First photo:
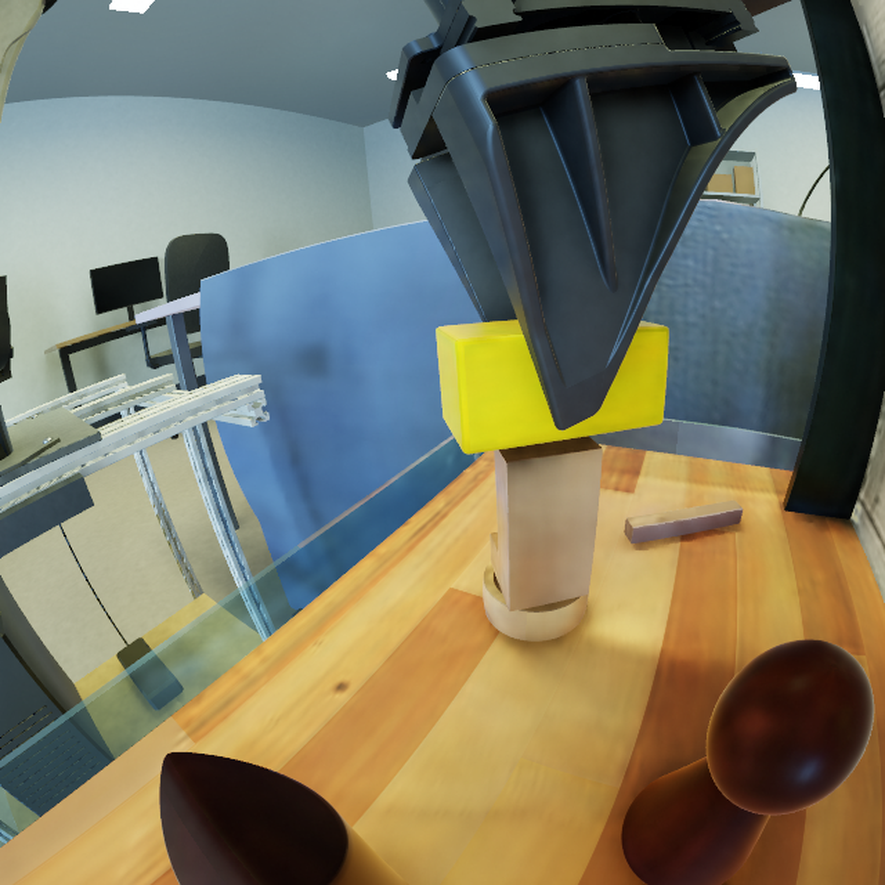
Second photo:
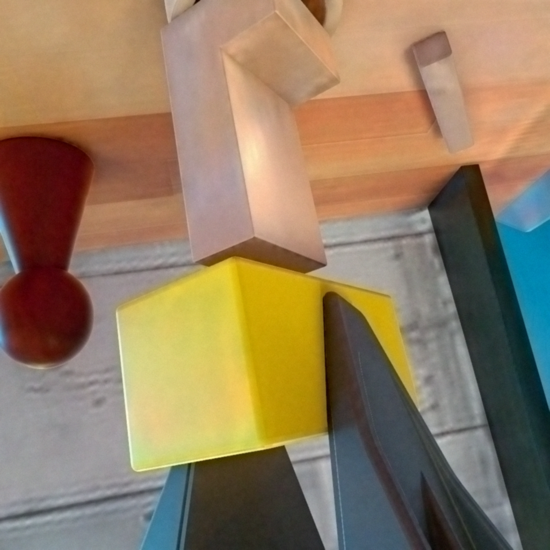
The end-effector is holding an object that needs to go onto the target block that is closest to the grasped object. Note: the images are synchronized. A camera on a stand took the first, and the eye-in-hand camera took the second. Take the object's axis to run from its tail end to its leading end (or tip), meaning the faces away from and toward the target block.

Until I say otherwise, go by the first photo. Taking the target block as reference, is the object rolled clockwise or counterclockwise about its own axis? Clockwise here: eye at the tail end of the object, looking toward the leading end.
Counterclockwise
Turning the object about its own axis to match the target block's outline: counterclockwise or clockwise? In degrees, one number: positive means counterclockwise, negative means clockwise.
-2
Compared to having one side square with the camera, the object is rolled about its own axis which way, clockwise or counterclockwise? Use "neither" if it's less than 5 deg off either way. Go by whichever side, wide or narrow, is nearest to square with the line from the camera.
Counterclockwise
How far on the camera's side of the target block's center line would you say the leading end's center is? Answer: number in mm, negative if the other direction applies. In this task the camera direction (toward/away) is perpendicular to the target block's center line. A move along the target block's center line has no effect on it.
0
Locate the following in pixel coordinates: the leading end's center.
[552, 421]
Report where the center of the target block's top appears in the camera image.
[547, 444]
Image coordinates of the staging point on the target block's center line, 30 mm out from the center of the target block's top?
[546, 343]
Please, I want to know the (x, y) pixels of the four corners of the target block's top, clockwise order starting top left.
[493, 441], [581, 429], [603, 447], [506, 462]
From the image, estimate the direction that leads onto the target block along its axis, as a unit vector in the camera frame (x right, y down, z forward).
[0.09, 0.92, 0.38]
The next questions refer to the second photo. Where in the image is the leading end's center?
[273, 299]
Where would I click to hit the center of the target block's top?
[267, 264]
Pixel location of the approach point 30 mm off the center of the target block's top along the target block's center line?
[293, 409]
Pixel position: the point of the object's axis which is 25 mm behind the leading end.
[296, 421]
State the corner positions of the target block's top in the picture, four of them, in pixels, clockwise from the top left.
[192, 263], [256, 236], [331, 265], [275, 285]
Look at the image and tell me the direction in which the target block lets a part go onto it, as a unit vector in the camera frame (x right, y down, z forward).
[-0.18, -0.94, 0.30]
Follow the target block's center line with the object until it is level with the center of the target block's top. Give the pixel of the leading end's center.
[267, 267]
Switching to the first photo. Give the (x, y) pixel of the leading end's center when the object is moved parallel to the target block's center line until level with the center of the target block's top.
[552, 444]
